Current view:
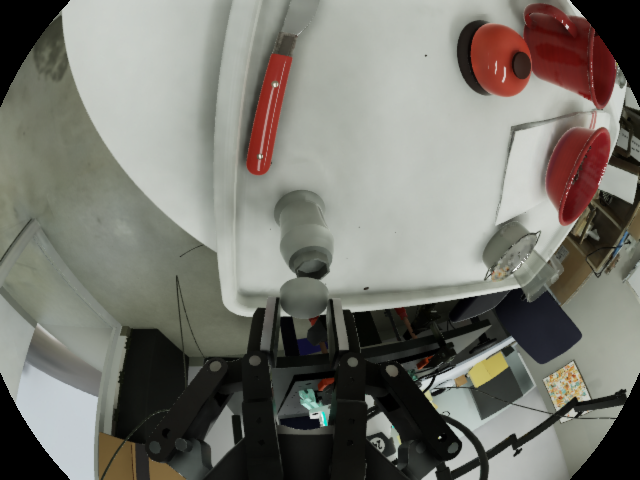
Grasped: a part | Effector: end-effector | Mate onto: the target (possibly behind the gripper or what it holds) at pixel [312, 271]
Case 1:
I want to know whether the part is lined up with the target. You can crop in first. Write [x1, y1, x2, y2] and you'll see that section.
[250, 240, 350, 340]
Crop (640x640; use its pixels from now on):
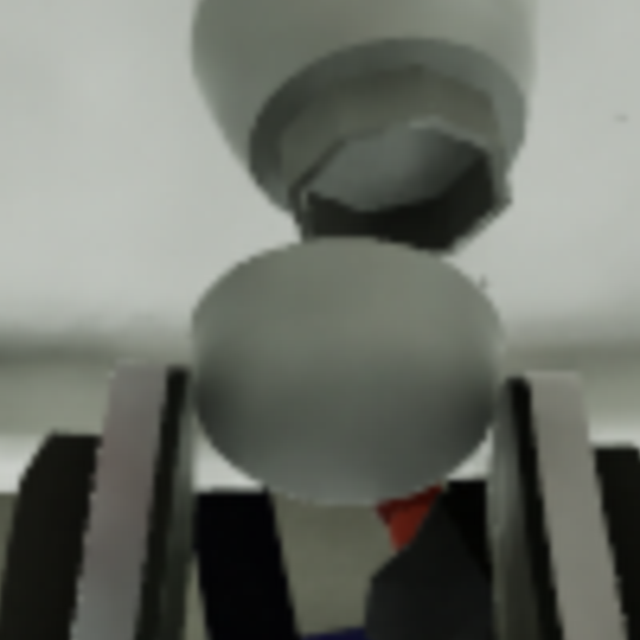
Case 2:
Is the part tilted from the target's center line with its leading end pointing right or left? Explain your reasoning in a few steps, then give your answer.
Leading end at (346, 346)
10 mm back along its center line: (345, 430)
If it were straight, that would be at (362, 434)
The difference has a component of 16.0 px left
At about 11.03 px/mm, that's 16.0 / 11.03 = 1.5 mm
Its back end leans asin(1.5 / 10) = 9° that way, so its leading end points right
Answer: right
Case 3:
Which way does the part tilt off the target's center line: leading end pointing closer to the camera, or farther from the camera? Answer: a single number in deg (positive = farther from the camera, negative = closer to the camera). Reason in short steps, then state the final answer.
Leading end at (346, 346)
10 mm back along its center line: (345, 430)
If it were straight, that would be at (362, 434)
The difference has a component of 5.8 px closer to the camera
At about 5.81 px/mm, that's 5.8 / 5.81 = 1.0 mm
Its back end leans asin(1.0 / 10) = 6° that way, so its leading end points farther from the camera
Answer: 6
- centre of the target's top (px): (402, 198)
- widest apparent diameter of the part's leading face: 313 px
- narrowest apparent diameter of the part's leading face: 201 px
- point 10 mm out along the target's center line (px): (419, 274)
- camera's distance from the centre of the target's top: 15.5 cm
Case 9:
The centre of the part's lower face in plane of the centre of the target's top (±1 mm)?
no
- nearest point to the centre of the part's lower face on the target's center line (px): (431, 325)
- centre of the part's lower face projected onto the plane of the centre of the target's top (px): (323, 218)
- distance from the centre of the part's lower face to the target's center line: 8.3 mm
